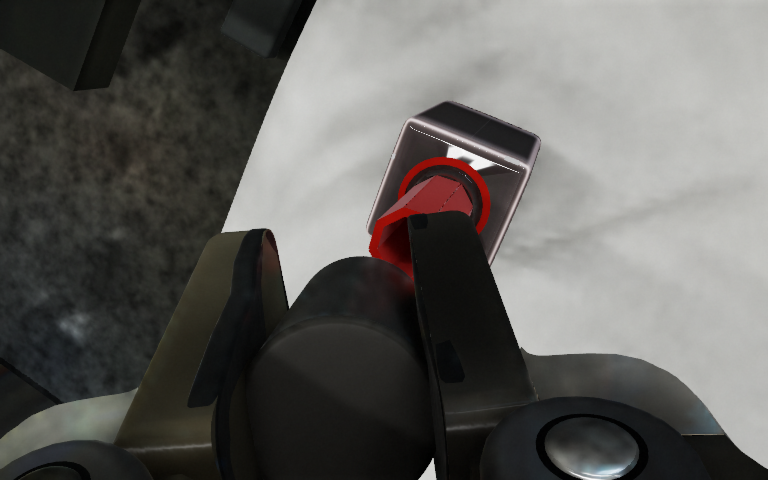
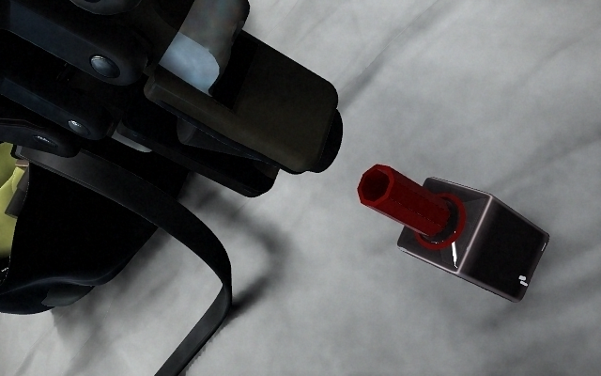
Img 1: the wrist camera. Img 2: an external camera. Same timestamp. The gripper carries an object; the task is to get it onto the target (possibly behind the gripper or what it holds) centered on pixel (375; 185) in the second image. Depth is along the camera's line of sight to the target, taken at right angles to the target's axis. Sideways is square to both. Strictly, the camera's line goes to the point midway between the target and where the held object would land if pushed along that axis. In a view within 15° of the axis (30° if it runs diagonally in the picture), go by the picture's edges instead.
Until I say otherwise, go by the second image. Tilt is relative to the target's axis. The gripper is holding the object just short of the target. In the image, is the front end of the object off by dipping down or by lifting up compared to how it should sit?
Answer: up

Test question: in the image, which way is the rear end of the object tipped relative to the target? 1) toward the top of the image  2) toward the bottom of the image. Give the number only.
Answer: 2

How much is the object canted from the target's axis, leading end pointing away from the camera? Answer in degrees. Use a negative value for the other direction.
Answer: -6.4

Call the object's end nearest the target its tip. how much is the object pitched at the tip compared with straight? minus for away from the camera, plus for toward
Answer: +6.4°
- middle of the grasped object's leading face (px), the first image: (361, 321)
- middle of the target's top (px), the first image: (407, 247)
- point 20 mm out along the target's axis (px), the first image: (376, 289)
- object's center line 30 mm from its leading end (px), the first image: (343, 398)
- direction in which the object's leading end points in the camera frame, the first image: [0.02, -0.12, 0.99]
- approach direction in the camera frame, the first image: [0.23, -0.26, 0.94]
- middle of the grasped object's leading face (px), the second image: (323, 139)
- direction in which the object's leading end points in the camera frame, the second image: [0.85, 0.17, 0.49]
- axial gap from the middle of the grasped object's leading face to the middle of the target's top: 2.3 cm
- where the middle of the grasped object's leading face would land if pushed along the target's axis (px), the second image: (380, 172)
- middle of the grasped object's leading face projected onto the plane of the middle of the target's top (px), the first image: (399, 268)
